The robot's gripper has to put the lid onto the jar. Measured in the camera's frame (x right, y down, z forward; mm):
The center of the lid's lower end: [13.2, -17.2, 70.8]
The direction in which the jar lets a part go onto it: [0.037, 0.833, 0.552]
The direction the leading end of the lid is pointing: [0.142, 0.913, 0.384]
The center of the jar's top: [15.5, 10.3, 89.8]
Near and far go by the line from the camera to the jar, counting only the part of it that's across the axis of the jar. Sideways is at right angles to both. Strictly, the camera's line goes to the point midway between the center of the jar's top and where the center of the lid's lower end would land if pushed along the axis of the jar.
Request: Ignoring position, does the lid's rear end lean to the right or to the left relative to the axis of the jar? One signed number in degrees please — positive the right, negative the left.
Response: -8

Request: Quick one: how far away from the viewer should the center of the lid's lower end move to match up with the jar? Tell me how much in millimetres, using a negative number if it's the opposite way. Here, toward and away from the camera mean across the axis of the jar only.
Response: 1

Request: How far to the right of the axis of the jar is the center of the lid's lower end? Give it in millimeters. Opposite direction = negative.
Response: -1

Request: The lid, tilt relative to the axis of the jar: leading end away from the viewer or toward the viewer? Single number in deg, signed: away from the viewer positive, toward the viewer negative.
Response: -9
